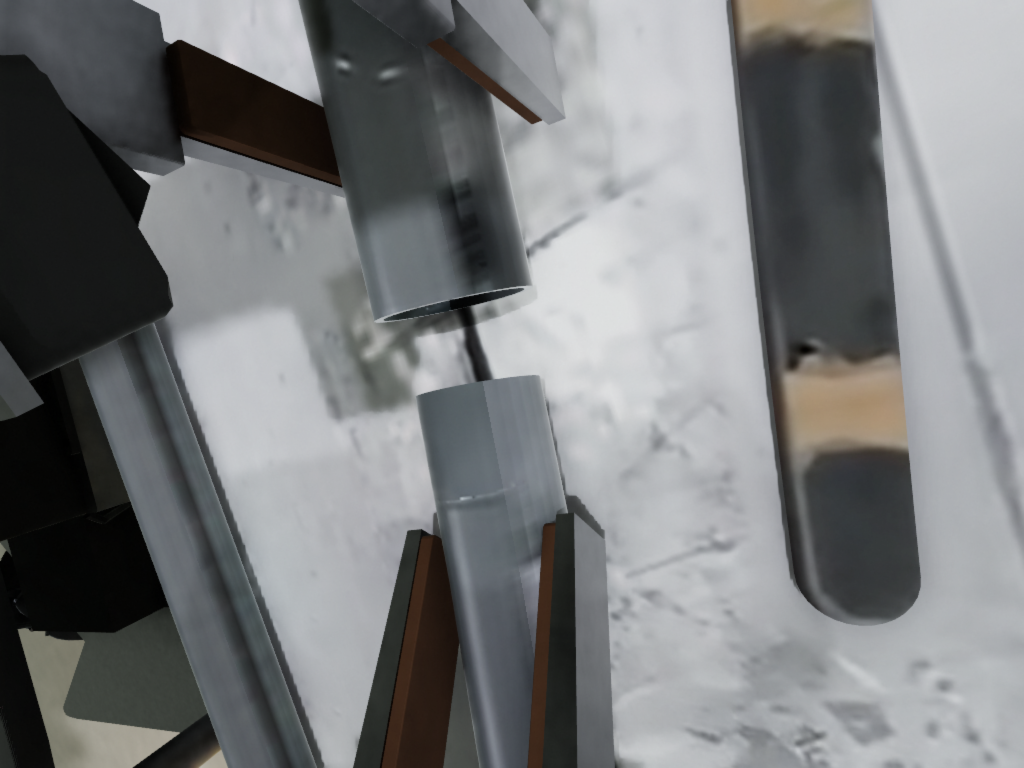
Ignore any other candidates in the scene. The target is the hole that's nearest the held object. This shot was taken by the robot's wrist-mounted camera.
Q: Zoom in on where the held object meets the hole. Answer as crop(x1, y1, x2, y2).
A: crop(230, 158, 840, 768)
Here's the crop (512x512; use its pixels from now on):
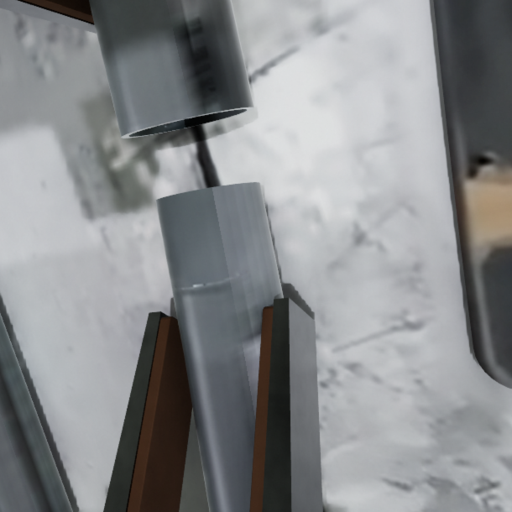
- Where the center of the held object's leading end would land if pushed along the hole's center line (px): (191, 122)
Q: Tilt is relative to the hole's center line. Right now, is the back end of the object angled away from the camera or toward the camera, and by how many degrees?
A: Toward the camera, 8 degrees
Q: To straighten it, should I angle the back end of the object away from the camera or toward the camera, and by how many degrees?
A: Away from the camera, 8 degrees
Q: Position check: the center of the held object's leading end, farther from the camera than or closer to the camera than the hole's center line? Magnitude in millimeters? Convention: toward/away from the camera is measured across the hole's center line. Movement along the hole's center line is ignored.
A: Hard to tell from this view: somewhere between 6.0 mm closer and 9.0 mm farther. A closer look or another angle would help.
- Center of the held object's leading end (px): (208, 191)
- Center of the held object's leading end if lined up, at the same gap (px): (205, 194)
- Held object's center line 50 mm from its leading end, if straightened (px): (252, 376)
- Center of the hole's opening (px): (187, 121)
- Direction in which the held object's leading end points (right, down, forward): [-0.17, -0.98, 0.07]
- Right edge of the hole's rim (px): (247, 108)
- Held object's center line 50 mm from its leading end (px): (241, 389)
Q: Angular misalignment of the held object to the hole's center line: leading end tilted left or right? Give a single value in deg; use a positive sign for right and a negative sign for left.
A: 4
